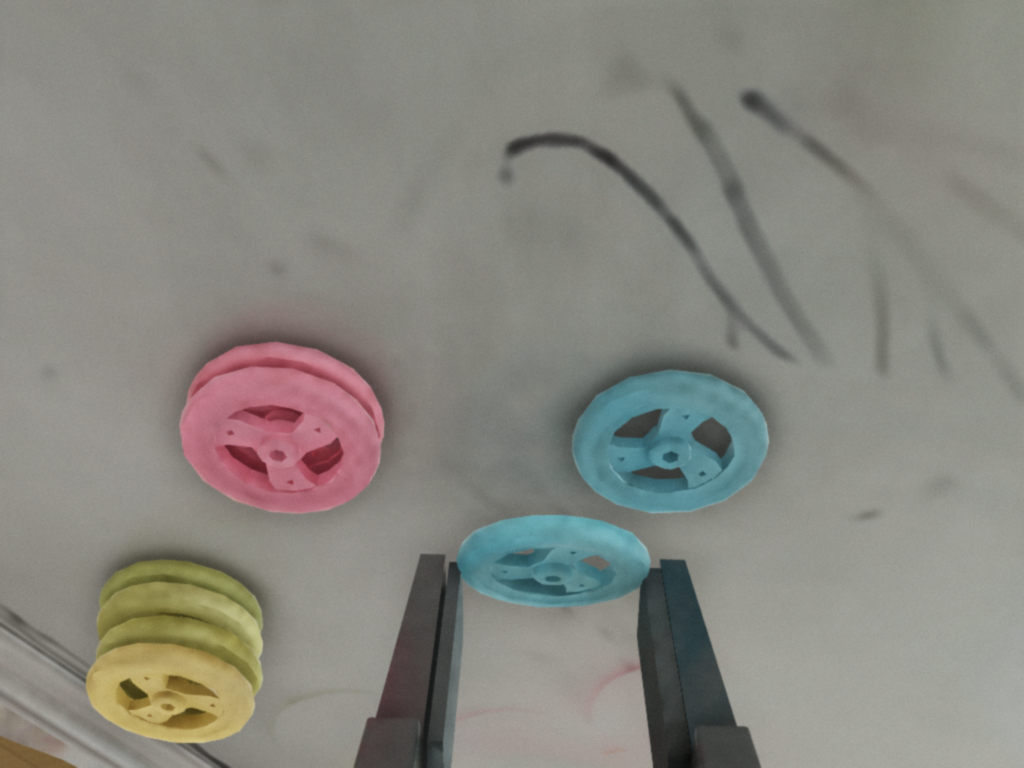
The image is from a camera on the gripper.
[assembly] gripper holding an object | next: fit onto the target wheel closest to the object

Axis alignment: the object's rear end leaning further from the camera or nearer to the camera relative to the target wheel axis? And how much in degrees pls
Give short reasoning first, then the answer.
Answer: If it were straight, the object would be seen about 53° from end-on
It's seen about 67° from end-on
Its rear end leans 67 - 53 = 14° further from the camera, so its leading end points nearer to the camera
Answer: Further, 14°
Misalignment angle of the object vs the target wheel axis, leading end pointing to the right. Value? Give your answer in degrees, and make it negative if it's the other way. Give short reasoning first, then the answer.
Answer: Leading end at (553, 549)
10 mm back along its center line: (552, 609)
If it were straight, that would be at (552, 601)
The difference has a component of 1.0 px to the left
At about 6.47 px/mm, that's 1.0 / 6.47 = 0.2 mm
Its rear end leans asin(0.2 / 10) = 1° that way, so its leading end points to the right
Answer: 1
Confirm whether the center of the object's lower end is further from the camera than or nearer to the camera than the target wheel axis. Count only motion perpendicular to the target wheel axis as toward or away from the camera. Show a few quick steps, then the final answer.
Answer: Leading end at (553, 549), target wheel at (670, 457)
Gap along the axis ≈ 7.9 mm
Pushed straight on, it lands at (553, 511)
Its miss has a component of 50.9 px further from the camera
Scale that way ≈ 4.07 px/mm
Offset = 50.9 / 4.07 = 12.5 mm
Answer: Further
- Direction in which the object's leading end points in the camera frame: [0.03, -0.85, 0.52]
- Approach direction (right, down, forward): [0.04, -0.70, 0.71]
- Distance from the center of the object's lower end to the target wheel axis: 22.6 mm
